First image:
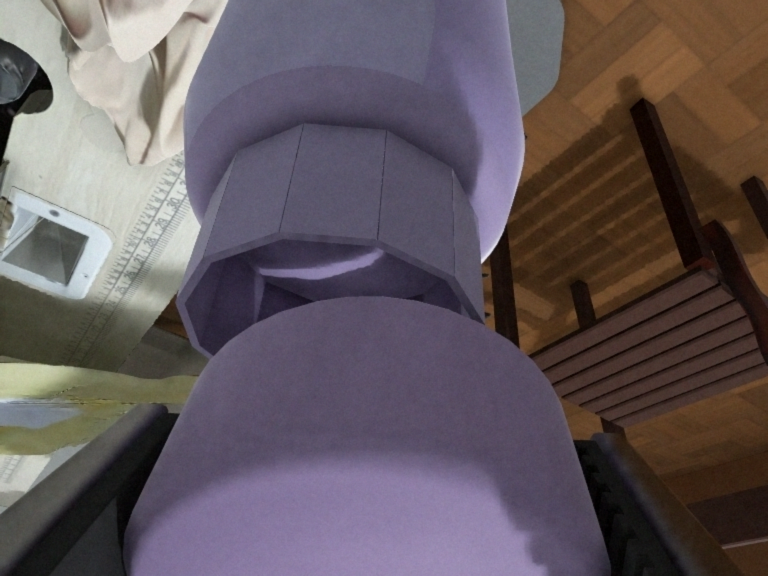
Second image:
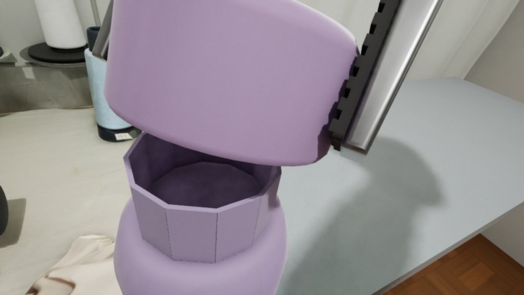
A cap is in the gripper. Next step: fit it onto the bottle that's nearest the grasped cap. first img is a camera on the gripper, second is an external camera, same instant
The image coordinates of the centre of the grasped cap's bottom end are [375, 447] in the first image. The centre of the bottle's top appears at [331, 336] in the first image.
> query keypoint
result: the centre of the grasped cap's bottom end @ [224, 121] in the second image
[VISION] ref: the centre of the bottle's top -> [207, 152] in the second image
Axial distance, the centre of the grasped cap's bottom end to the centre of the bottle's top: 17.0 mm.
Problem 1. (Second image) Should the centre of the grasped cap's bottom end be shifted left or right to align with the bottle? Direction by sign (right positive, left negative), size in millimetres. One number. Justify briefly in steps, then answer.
Leading end at [224, 121], bottle at [207, 152]
Gap along the axis ≈ 17.0 mm
Pushed straight on, it lands at [222, 168]
Its miss has a component of 14.9 px right
Scale that way ≈ 3.21 px/mm
Offset = 14.9 / 3.21 = 4.6 mm
Answer: -4.6
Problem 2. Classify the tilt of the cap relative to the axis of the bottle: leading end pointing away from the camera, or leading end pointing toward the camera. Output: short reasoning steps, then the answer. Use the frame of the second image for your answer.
If it were straight, the cap would be seen about 59° from end-on
It's seen about 77° from end-on
Its back end leans 77 - 59 = 18° away from the camera, so its leading end points toward the camera
Answer: Toward
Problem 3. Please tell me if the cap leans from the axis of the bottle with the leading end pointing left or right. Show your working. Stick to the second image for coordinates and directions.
Leading end at [224, 121]
20 mm back along its center line: [244, 44]
If it were straight, that would be at [229, 43]
The difference has a component of 17.2 px right
At about 4.29 px/mm, that's 17.2 / 4.29 = 4.0 mm
Its back end leans asin(4.0 / 20) = 12° that way, so its leading end points left
Answer: Left
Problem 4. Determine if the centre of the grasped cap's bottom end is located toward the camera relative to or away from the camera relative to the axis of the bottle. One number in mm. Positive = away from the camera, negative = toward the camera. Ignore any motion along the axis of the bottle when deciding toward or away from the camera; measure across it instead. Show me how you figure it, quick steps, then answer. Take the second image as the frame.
The second image: leading end at [224, 121], bottle at [207, 152]
The first image: leading end at [375, 447], bottle at [331, 336]
Let g be the gap along the axis, d the offset away from the second image's camera, and s the offset to the right in the second image
s ≈ 4.6 mm
In the second image it looks 8.5 mm out along the axis: 0.79 g + 0.61 d - 0.02 s = 8.5
In the first image it looks 15.8 mm out along the axis: 0.84 g - 0.4 d - 0.36 s = 15.8
Solving: g = 17.0 mm, d = -7.9 mm
Answer: -7.9
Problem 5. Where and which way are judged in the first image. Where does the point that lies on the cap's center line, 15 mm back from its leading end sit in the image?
[368, 536]
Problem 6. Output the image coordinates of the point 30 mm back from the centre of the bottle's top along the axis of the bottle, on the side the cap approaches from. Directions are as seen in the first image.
[306, 526]
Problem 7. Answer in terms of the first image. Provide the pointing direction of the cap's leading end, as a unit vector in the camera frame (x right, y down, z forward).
[0.05, -0.52, 0.85]
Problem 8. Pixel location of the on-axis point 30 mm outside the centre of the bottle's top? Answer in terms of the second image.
[208, 61]
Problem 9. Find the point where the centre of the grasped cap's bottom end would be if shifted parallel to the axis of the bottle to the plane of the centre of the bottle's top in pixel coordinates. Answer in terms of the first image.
[381, 351]
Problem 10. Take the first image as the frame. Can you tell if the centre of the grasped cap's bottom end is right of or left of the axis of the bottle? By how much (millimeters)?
Right, 8.6 mm
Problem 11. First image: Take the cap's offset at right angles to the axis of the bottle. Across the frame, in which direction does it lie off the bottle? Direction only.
right
